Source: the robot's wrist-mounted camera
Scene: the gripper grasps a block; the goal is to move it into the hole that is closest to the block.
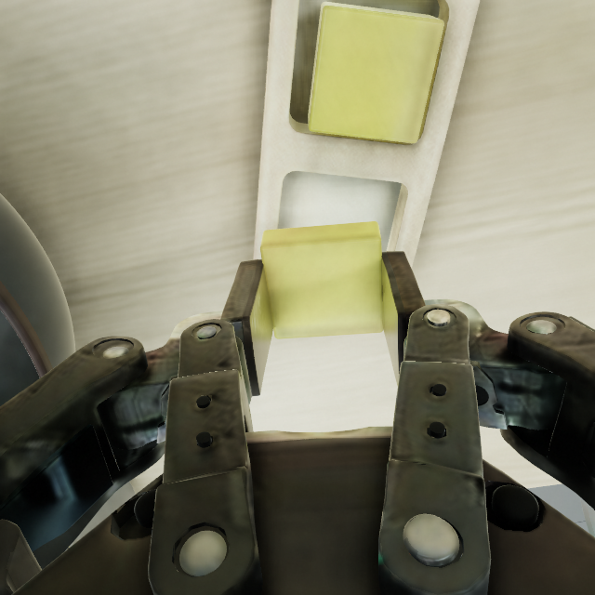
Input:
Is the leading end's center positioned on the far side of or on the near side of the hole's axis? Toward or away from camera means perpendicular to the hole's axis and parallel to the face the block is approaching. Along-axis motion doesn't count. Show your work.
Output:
Leading end at (324, 272), hole at (337, 234)
Gap along the axis ≈ 20.2 mm
Pushed straight in, it lands at (322, 242)
Its miss has a component of 6.5 px to the far side
Scale that way ≈ 2.76 px/mm
Offset = 6.5 / 2.76 = 2.4 mm
Final answer: far side
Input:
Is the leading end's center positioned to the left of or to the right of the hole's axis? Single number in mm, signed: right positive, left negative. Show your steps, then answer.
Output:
Leading end at (324, 272), hole at (337, 234)
Gap along the axis ≈ 20.2 mm
Pushed straight in, it lands at (322, 242)
Its miss has a component of 16.1 px left
Scale that way ≈ 3.06 px/mm
Offset = 16.1 / 3.06 = 5.3 mm
Final answer: -5.3
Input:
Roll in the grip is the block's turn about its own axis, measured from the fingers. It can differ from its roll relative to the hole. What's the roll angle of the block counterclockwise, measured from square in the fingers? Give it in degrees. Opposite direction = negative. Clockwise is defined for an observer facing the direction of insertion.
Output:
1
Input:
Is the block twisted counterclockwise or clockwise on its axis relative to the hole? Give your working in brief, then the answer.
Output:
Across its leading end, its midline runs from (270, 276) to (379, 268)
Matched to the hole, that would run from (269, 266) to (378, 278)
So it's rolled about 12° counterclockwise
Final answer: counterclockwise
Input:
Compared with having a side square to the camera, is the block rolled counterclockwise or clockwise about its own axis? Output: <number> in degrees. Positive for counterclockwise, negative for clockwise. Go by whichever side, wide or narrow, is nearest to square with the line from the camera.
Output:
4
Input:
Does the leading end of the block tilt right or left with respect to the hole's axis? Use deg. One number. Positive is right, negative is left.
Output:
2
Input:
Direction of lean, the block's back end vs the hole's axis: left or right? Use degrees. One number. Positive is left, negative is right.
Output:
2
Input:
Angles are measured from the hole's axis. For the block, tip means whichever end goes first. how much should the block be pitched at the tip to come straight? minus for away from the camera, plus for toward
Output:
-2°
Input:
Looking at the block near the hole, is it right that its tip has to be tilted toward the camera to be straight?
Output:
No
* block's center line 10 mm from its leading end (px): (324, 290)
